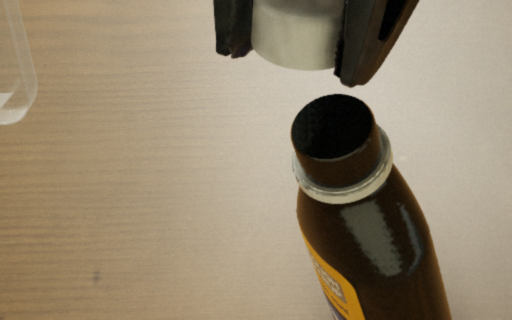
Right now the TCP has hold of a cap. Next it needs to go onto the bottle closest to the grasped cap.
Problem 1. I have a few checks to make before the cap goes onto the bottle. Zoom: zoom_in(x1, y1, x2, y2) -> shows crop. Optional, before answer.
zoom_in(190, 0, 430, 240)
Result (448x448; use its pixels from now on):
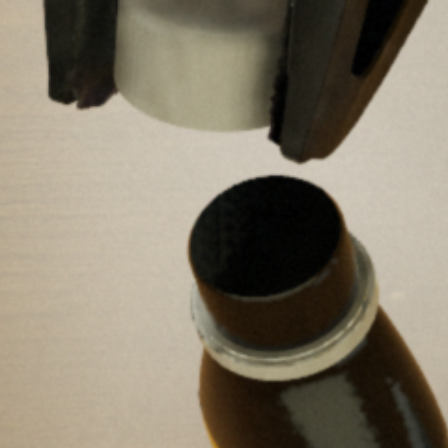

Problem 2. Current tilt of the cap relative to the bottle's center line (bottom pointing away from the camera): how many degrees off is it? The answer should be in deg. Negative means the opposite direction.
-16.5

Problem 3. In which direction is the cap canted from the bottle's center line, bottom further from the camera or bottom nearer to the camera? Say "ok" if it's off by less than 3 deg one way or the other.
nearer

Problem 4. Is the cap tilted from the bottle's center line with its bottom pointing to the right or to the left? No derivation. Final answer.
left

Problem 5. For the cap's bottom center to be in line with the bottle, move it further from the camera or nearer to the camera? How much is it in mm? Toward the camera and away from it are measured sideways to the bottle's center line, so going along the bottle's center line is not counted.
nearer, 0.3 mm

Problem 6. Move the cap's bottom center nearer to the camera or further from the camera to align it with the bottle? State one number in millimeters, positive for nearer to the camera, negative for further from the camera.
0.3

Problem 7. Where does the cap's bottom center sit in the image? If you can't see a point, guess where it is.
(216, 80)

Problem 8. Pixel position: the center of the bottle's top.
(265, 235)

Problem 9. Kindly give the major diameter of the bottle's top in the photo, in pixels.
161 px

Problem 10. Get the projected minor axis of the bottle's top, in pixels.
124 px

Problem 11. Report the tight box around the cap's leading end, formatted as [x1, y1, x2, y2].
[113, 29, 319, 132]

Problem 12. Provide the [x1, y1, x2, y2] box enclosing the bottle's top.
[185, 172, 345, 300]

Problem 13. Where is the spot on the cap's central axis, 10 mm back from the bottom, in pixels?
(220, 20)

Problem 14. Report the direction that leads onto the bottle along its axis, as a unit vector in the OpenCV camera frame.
[0.22, 0.59, 0.78]

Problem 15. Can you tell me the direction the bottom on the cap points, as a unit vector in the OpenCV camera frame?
[-0.03, 0.83, 0.55]

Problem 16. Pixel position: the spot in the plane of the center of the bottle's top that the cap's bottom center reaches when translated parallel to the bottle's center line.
(265, 234)
